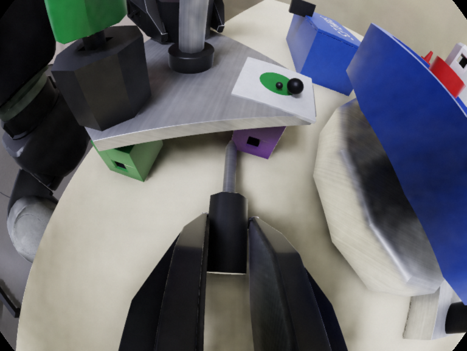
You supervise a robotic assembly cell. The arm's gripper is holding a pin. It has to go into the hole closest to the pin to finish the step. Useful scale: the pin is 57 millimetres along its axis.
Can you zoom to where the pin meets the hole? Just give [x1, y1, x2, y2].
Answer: [170, 80, 290, 200]
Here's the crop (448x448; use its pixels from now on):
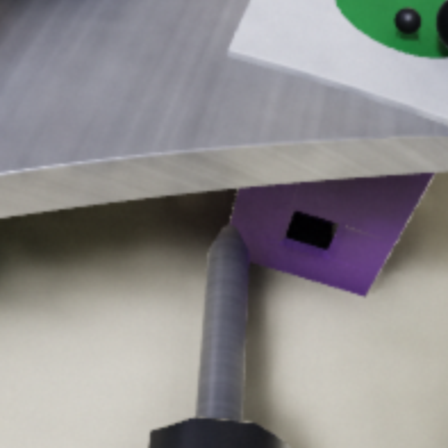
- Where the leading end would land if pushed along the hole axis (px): [242, 192]
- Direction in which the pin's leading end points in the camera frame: [0.04, -0.86, 0.51]
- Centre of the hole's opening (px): [310, 233]

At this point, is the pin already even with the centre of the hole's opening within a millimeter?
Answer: No
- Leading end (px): [230, 228]
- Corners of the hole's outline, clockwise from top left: [293, 212], [338, 225], [327, 254], [284, 241]

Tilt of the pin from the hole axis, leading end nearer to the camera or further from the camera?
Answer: Further

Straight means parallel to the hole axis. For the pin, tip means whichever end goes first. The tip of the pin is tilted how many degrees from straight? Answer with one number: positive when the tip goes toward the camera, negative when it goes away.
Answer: -2.1°
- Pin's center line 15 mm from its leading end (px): [224, 330]

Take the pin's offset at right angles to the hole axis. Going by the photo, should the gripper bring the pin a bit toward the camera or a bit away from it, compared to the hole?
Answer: A bit away from the camera, 4.3 mm.

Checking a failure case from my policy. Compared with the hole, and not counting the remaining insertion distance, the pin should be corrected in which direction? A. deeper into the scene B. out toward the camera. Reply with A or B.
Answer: A

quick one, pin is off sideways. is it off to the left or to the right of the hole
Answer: to the left
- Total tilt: 11.6°
